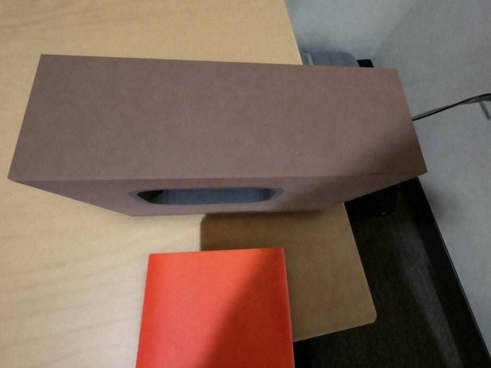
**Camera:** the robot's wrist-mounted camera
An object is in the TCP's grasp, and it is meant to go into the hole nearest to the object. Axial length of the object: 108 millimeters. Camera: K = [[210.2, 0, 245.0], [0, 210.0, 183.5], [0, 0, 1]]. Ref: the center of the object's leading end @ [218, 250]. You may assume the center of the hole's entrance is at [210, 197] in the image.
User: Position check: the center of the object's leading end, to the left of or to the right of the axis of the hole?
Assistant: right

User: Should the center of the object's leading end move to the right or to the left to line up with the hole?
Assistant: left

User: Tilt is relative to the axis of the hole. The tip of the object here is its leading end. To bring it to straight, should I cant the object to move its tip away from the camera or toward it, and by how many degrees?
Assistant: Tip toward the camera, 4.8°

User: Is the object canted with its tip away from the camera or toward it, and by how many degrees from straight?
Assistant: Tip away from the camera, 4.8°

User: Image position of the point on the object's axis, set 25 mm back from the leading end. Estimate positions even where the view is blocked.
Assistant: [218, 343]

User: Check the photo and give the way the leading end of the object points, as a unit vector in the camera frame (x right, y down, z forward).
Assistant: [-0.04, -0.94, 0.35]

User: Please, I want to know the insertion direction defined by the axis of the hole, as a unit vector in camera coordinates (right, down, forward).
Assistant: [-0.05, -0.96, 0.27]

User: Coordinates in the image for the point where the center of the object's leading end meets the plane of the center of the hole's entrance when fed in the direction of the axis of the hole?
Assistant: [218, 198]

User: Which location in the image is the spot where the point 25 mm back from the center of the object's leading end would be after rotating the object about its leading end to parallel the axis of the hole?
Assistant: [219, 340]
